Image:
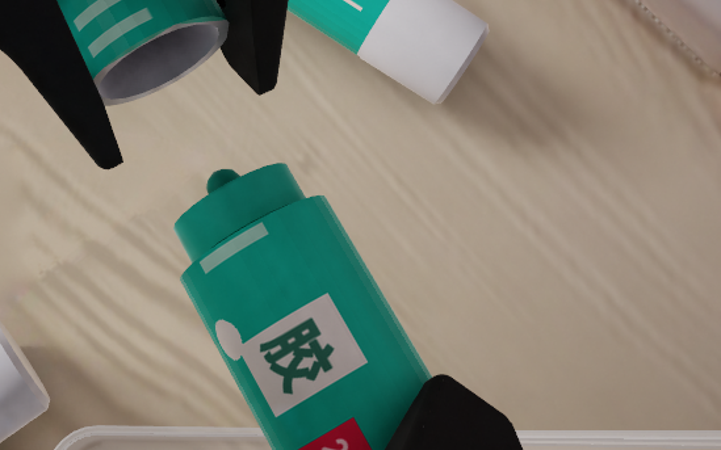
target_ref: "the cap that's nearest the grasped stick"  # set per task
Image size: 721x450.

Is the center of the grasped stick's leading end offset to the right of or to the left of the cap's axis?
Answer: Left
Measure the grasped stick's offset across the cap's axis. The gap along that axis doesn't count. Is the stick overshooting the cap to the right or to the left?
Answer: left
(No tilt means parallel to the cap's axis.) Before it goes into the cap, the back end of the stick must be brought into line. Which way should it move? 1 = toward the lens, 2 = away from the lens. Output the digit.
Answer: 2
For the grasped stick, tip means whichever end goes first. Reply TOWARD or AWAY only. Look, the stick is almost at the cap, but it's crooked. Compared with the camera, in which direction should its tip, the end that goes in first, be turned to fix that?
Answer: TOWARD
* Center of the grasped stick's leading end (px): [216, 171]
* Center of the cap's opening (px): [159, 62]
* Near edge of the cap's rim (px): [148, 41]
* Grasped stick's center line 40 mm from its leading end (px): [349, 404]
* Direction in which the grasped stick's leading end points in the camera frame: [-0.50, -0.83, 0.23]
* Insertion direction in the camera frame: [-0.50, -0.85, 0.20]
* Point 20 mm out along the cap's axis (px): [220, 170]
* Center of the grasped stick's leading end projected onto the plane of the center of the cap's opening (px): [155, 63]
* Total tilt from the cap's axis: 2°
